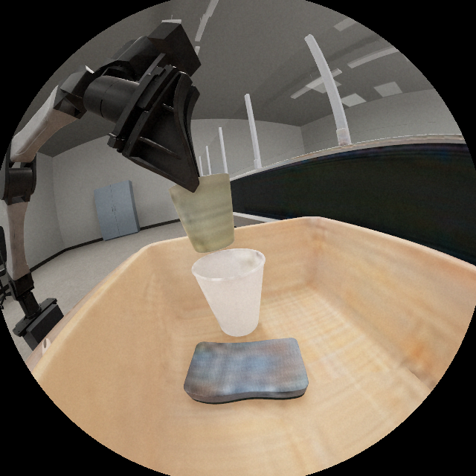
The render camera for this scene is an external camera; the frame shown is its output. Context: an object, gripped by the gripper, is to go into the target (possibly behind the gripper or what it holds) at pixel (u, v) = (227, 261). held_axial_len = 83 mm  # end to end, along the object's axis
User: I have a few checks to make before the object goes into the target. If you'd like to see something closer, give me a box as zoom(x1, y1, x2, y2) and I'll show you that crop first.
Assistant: zoom(130, 140, 310, 320)
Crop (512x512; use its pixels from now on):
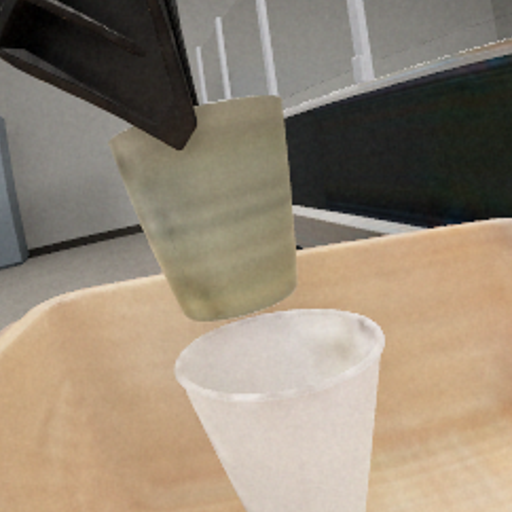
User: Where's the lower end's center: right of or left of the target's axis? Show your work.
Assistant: Lower end at [241, 300], target at [278, 344]
Gap along the axis ≈ 14.4 mm
Pushed straight in, it lands at [246, 330]
Its miss has a component of 28.1 px left
Scale that way ≈ 2.28 px/mm
Offset = 28.1 / 2.28 = 12.3 mm
So: left
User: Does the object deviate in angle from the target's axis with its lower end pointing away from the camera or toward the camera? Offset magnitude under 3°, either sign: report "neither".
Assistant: neither
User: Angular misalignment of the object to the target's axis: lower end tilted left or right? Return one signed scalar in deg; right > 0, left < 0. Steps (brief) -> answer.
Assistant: Lower end at [241, 300]
50 mm back along its center line: [212, 192]
If it were straight, that would be at [222, 190]
The difference has a component of 10.1 px left
At about 2.31 px/mm, that's 10.1 / 2.31 = 4.4 mm
Its back end leans asin(4.4 / 50) = 5° that way, so its lower end points right
So: 5
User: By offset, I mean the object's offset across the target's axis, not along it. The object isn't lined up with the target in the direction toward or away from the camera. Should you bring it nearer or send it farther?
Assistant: Nearer
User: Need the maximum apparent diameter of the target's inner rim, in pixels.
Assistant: 197 px
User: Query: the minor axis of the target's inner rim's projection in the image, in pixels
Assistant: 77 px
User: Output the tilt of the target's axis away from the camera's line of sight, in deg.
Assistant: 68°
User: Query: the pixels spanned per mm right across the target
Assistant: 2.4
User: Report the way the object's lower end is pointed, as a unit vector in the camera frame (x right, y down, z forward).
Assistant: [0.22, 0.94, 0.25]
